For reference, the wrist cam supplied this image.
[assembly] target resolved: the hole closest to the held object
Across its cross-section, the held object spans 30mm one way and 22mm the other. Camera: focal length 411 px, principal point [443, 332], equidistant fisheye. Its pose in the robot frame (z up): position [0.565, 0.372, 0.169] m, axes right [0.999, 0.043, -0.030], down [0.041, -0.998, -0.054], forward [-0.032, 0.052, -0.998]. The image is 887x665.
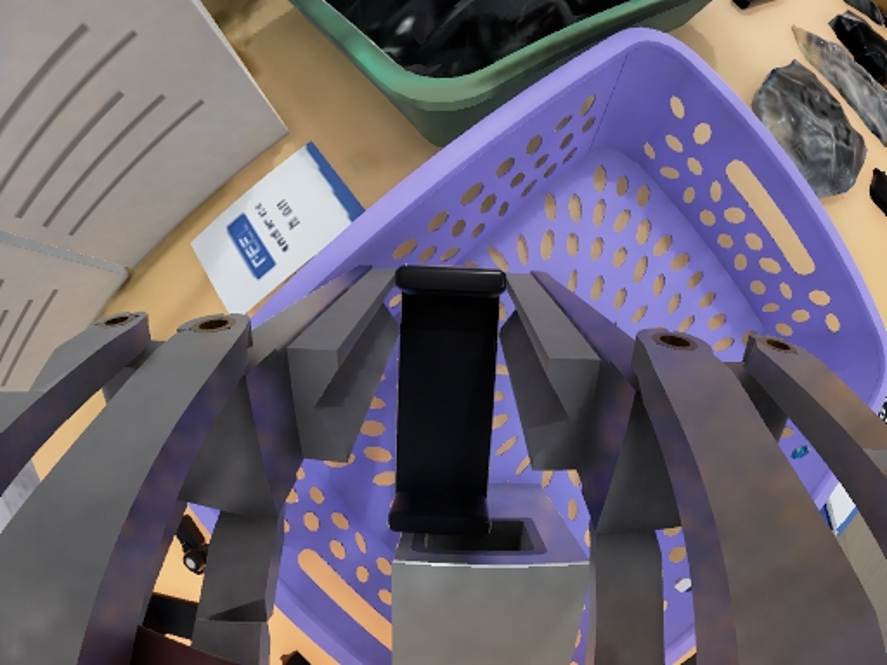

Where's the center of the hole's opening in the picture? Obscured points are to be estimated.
[477, 534]
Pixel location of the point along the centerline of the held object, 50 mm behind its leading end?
[447, 361]
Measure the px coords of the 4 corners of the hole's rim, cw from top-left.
[428, 517], [522, 520], [535, 550], [423, 548]
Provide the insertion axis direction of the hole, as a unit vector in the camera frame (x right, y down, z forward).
[-0.04, 1.00, -0.05]
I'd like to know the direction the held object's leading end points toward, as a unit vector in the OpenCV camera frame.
[-0.05, 1.00, 0.03]
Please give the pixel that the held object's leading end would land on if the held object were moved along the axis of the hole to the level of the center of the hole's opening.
[439, 524]
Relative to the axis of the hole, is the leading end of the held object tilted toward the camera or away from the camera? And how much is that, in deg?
Away, 5 degrees
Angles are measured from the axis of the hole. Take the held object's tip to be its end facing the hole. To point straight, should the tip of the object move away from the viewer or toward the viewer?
toward
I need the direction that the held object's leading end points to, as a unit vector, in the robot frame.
[-0.01, -1.00, -0.08]
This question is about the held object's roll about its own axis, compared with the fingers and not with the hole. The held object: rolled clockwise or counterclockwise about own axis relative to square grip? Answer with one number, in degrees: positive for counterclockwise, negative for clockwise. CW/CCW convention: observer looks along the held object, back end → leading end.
1
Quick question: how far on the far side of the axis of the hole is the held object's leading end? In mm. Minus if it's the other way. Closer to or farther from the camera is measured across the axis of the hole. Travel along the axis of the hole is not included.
6.2
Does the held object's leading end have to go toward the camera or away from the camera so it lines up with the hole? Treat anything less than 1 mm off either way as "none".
Toward
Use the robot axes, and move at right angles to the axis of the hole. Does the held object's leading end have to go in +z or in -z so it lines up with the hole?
+z
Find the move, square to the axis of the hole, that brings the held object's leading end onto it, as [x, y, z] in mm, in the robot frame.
[11.7, 0.0, 6.5]
